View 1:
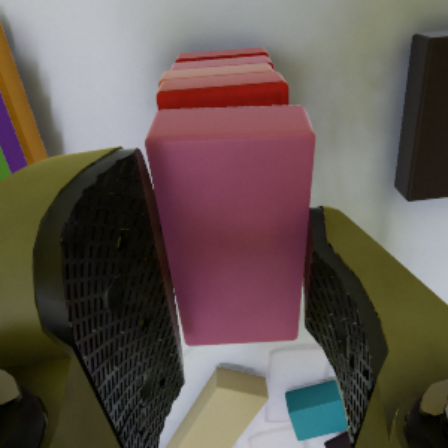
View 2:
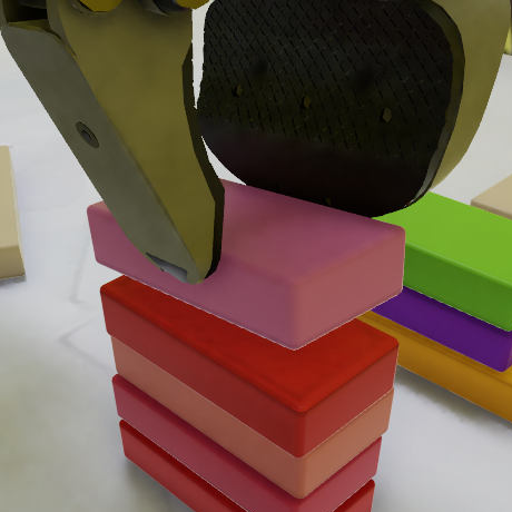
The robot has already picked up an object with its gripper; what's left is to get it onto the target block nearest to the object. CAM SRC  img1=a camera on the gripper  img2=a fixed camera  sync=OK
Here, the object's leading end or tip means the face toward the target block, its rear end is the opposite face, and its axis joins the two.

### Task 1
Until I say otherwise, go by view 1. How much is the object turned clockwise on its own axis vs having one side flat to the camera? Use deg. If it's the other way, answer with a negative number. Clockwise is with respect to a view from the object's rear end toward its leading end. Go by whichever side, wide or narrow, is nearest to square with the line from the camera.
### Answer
-1
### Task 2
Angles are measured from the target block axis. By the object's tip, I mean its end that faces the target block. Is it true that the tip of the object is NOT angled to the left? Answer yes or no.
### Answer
yes
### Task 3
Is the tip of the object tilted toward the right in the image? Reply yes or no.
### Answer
yes
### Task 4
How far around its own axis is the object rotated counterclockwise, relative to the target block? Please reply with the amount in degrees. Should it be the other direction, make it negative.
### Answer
-2
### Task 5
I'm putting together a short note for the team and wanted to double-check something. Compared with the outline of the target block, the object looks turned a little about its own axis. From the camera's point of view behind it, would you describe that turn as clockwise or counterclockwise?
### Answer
Clockwise
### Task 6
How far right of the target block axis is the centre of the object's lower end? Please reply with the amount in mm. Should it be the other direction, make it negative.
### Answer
0.2
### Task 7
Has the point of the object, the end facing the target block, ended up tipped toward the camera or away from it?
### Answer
Toward the camera
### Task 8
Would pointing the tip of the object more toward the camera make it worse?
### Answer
Yes
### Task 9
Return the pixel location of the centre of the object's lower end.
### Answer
(236, 224)
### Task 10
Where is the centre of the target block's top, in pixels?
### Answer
(233, 205)
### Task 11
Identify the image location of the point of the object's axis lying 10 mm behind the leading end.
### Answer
(237, 254)
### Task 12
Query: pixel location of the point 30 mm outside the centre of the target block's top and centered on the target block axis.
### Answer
(243, 286)
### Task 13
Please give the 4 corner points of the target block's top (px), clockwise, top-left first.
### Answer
(152, 91), (291, 80), (292, 288), (190, 300)
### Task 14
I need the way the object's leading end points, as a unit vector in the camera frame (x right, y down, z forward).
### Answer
[-0.05, -0.59, 0.81]
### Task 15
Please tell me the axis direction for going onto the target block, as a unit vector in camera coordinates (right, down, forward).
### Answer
[-0.10, -0.48, 0.87]
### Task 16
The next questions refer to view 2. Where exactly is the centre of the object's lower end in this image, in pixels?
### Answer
(236, 277)
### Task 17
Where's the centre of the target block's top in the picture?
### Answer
(240, 310)
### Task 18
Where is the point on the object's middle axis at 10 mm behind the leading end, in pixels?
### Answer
(233, 228)
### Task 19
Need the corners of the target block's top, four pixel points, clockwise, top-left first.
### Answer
(94, 285), (195, 235), (405, 338), (301, 413)
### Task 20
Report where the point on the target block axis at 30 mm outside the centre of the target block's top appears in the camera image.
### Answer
(237, 169)
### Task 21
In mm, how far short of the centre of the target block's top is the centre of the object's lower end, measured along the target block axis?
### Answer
7.7 mm
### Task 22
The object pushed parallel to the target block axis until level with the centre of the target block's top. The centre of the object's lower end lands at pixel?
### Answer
(237, 310)
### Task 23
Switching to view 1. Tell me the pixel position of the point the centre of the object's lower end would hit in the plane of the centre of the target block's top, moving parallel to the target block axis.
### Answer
(234, 207)
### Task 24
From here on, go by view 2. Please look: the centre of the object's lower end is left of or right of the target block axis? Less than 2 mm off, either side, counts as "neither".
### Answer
neither
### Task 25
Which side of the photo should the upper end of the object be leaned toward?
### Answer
The right.
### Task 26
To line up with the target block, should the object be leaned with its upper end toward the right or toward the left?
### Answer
Its upper end should be leaned toward the right.
